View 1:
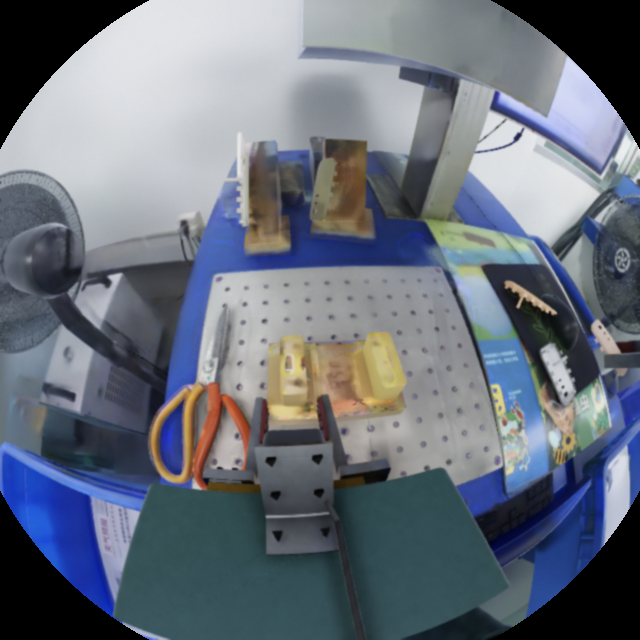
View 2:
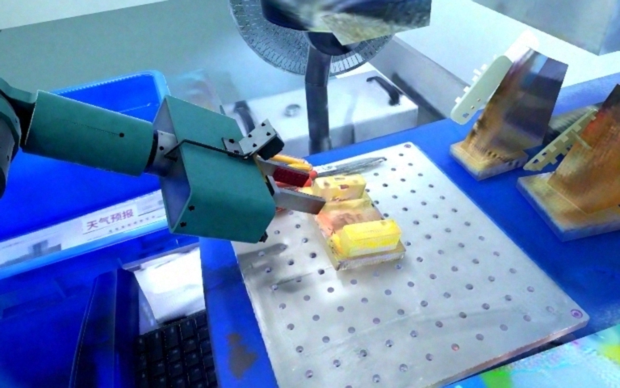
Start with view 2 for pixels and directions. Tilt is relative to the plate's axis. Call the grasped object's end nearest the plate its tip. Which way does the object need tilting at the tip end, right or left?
Right

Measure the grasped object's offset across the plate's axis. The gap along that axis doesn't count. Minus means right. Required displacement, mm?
-24.0 mm

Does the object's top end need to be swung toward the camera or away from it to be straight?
The top end needs to be swung toward the camera.

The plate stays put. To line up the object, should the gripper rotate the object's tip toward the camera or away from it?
Rotate the tip 2° away from the camera.

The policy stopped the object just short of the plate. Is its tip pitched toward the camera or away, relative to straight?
Its tip is pitched toward the camera.

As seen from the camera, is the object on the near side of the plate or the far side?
far
